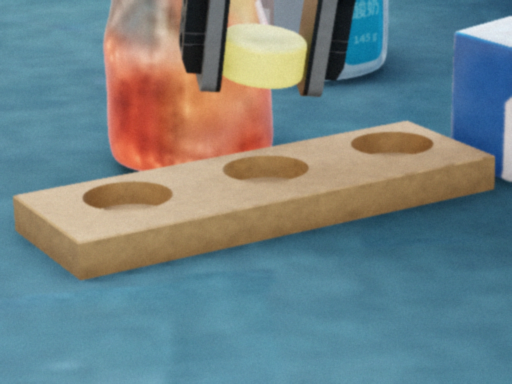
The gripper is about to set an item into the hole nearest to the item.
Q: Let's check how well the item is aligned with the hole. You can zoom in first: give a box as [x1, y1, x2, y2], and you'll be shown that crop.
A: [150, 0, 390, 240]
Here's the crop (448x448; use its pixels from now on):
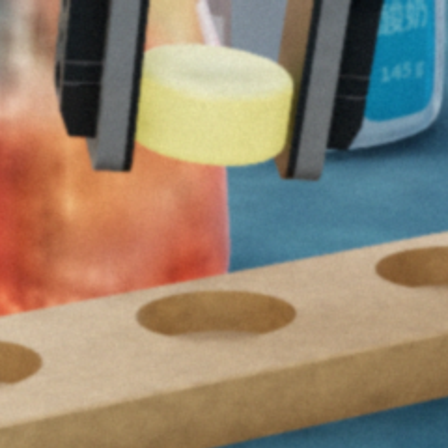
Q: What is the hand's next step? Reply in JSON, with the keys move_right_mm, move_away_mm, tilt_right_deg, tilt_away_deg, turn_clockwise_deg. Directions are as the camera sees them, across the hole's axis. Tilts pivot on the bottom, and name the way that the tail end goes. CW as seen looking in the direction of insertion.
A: {"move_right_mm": 1.3, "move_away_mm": 4.1, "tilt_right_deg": -8, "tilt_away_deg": 5, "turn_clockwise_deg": 0}
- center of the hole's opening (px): (215, 314)
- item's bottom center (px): (204, 138)
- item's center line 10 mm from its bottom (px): (211, 87)
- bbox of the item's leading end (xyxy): [125, 111, 283, 167]
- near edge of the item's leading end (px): (204, 166)
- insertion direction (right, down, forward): [0.02, 0.95, 0.32]
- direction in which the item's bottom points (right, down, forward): [-0.13, 0.91, 0.40]
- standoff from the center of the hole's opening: 35.2 mm
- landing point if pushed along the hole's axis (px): (208, 321)
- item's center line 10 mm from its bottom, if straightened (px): (203, 85)
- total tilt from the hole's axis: 9.9°
